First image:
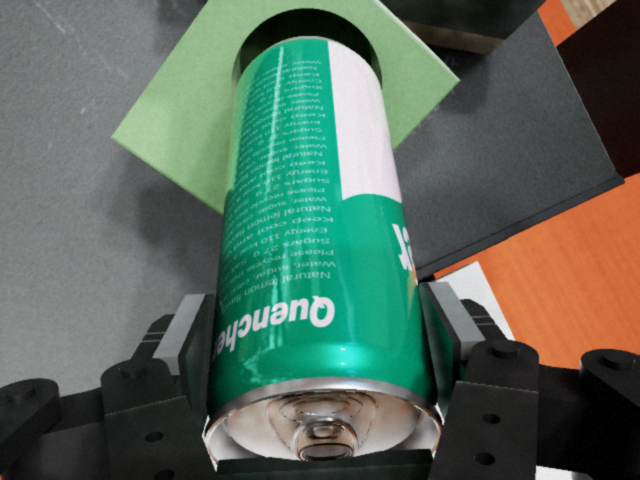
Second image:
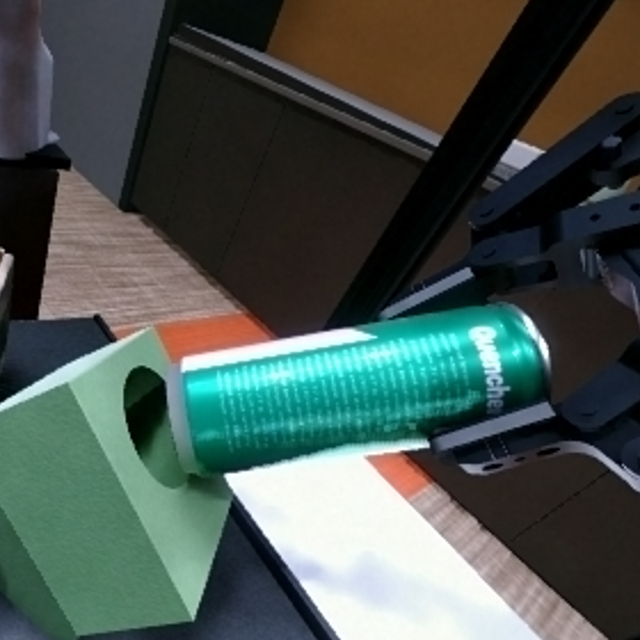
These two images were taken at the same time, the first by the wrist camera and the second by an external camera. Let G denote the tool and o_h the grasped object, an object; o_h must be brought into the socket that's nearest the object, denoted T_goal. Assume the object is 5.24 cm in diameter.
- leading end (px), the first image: (308, 93)
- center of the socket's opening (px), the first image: (307, 88)
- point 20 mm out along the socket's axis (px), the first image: (307, 103)
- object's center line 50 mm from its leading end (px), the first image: (312, 187)
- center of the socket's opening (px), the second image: (160, 425)
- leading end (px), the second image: (176, 419)
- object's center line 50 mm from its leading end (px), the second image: (293, 400)
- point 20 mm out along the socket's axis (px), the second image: (200, 411)
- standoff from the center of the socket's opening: 8.5 mm
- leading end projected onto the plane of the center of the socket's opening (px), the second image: (160, 424)
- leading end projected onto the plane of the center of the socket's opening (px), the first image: (307, 87)
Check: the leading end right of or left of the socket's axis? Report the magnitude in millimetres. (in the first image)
right, 0.2 mm
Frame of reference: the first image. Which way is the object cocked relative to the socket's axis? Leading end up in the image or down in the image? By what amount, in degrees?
up, 19°
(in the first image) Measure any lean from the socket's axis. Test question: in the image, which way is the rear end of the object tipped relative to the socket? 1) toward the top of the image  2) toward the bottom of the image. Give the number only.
2
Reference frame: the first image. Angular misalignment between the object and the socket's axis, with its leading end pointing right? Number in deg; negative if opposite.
0
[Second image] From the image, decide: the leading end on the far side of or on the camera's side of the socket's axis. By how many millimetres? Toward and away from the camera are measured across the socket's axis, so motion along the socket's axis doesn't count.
camera's side, 0.1 mm
